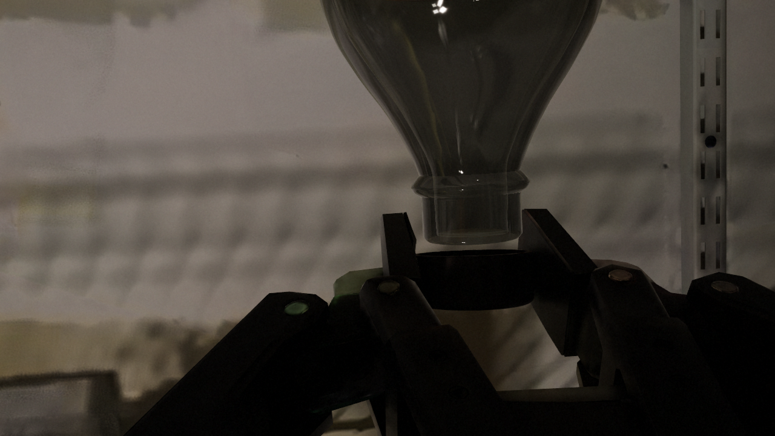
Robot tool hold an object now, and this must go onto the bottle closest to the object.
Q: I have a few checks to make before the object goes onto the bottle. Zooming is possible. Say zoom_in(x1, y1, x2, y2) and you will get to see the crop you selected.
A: zoom_in(410, 170, 590, 350)
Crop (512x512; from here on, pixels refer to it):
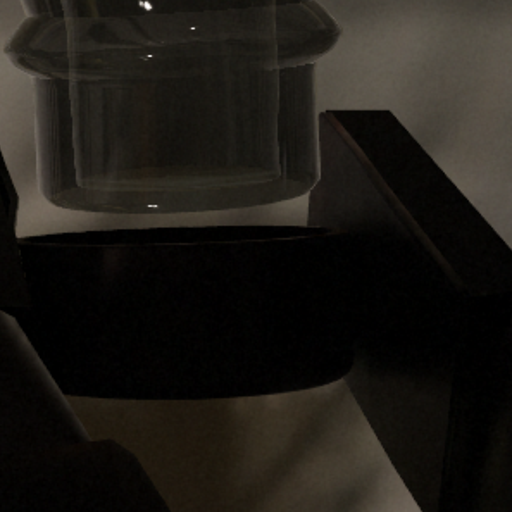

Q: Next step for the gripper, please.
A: Swing the object's tail end 6 degrees further from the camera, pivoting on its leading end. Then push it straight on.

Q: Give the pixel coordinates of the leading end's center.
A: (177, 234)

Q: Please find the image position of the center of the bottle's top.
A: (176, 195)

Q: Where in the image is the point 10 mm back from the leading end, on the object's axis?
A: (181, 347)

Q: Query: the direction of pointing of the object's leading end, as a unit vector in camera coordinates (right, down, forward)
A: [-0.04, -1.00, 0.01]

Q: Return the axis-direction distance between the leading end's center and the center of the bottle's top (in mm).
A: 3.6 mm

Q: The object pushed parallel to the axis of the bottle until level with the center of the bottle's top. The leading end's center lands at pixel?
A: (175, 194)
